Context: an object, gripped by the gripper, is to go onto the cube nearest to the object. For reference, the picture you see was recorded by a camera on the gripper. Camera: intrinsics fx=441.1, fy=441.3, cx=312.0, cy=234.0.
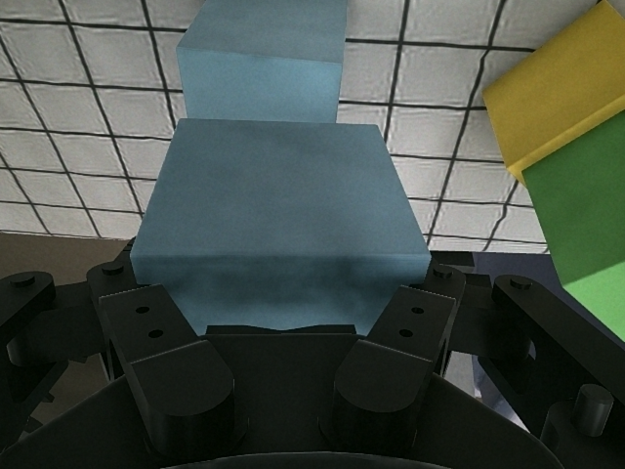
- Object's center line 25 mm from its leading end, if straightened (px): x=268, y=249
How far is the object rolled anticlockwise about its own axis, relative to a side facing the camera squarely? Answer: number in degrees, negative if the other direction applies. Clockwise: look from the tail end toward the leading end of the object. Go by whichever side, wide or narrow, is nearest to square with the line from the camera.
-2
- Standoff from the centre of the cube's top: 48.7 mm
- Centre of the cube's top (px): x=260, y=128
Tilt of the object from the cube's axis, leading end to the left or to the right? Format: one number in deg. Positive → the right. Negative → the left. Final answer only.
-7
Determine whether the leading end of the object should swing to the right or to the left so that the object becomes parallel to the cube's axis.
Right
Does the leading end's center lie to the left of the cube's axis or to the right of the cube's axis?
Right
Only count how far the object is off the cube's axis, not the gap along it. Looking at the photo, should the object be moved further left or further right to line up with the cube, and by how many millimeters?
Further left, 15.2 mm
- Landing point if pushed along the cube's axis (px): x=293, y=131
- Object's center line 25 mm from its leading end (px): x=279, y=243
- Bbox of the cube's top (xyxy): [173, 47, 343, 191]
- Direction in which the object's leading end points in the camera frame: [-0.07, -0.64, 0.77]
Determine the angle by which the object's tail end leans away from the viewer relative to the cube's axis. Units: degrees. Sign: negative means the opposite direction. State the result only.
-10
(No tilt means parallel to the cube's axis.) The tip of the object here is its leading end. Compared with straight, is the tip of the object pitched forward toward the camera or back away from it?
The tip is pitched back away from the camera.
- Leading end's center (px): x=278, y=202
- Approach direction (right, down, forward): [0.09, -0.74, 0.67]
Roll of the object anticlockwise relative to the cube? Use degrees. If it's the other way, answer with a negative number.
-1
